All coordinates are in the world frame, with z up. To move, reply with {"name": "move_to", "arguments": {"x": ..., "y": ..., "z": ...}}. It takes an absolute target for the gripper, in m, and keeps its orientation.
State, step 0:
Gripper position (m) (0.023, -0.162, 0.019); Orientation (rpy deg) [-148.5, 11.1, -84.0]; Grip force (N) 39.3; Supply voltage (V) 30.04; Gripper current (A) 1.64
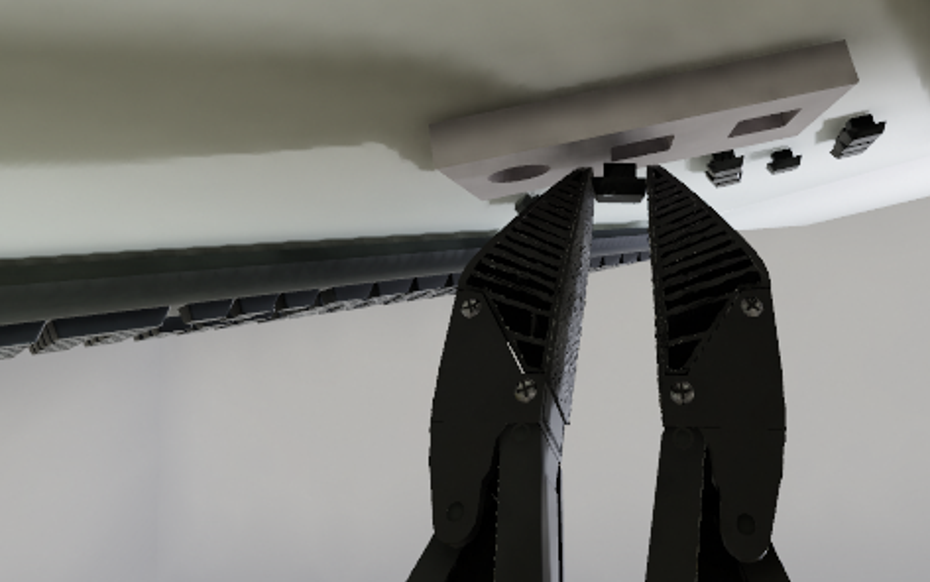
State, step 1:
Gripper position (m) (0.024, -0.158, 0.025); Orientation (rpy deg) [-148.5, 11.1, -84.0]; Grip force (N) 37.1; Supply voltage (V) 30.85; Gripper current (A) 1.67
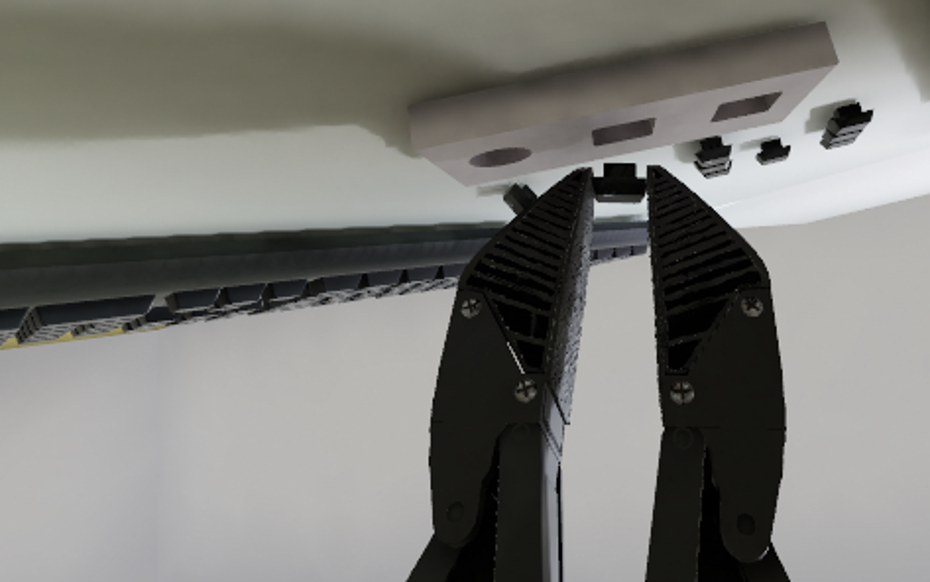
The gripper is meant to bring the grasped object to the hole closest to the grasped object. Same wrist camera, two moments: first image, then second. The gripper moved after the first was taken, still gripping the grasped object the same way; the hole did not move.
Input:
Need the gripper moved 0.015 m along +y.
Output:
{"name": "move_to", "arguments": {"x": 0.024, "y": -0.143, "z": 0.025}}
